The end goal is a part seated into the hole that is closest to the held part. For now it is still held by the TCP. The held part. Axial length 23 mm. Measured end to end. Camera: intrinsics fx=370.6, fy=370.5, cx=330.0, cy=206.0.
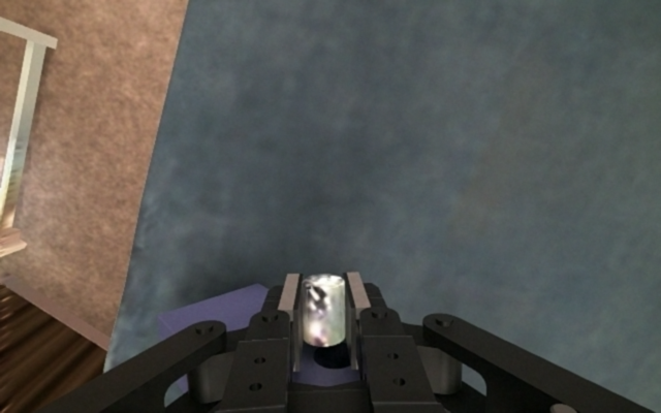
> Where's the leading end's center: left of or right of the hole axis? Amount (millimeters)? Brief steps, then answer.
Leading end at (324, 336), hole at (336, 354)
Gap along the axis ≈ 8.3 mm
Pushed straight in, it lands at (324, 355)
Its miss has a component of 11.5 px left
Scale that way ≈ 2.49 px/mm
Offset = 11.5 / 2.49 = 4.6 mm
So: 4.6 mm left

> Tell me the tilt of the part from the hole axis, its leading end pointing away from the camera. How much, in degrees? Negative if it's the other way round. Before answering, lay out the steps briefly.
If it were straight, the part would be seen about 59° from end-on
It's seen about 63° from end-on
Its back end leans 63 - 59 = 4° away from the camera, so its leading end points toward the camera
So: -4
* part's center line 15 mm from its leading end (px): (324, 300)
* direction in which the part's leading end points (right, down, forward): [0.01, 0.99, 0.13]
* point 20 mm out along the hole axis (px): (335, 308)
